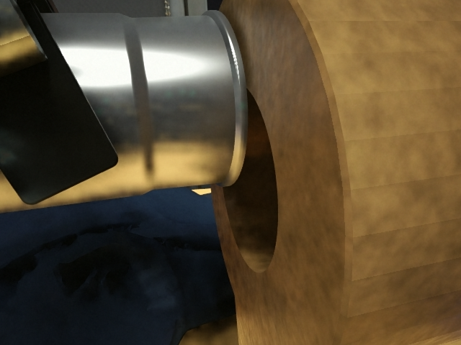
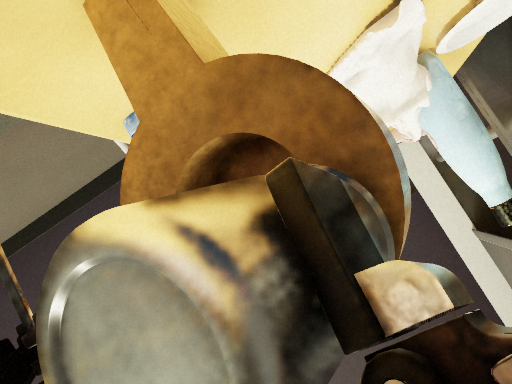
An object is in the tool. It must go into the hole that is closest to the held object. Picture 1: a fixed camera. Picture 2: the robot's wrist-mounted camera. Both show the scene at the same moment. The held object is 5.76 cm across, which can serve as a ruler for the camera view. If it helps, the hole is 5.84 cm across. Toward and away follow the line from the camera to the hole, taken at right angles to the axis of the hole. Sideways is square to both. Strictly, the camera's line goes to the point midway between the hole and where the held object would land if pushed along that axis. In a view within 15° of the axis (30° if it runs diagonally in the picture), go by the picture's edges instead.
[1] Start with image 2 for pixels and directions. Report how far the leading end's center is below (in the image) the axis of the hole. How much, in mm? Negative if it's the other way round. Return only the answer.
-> 21.4

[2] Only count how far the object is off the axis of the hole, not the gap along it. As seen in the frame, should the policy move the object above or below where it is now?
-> Above
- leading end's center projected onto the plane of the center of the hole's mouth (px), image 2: [309, 246]
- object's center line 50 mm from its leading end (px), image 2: [232, 298]
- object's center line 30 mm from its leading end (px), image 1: [125, 109]

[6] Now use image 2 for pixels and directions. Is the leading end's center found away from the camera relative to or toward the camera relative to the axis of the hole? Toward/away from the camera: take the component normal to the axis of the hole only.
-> toward

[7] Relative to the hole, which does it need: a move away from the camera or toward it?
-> away

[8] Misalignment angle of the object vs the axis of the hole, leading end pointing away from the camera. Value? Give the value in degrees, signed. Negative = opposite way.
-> -4

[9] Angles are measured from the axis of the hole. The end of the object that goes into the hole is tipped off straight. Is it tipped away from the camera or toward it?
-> toward
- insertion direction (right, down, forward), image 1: [0.96, -0.11, 0.24]
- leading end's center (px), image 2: [306, 248]
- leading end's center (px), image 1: [215, 103]

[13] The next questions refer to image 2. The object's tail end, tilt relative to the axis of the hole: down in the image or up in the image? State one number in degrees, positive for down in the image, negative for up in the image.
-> 0
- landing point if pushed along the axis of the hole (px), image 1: [224, 102]
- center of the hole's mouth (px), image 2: [240, 212]
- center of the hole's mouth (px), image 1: [241, 178]
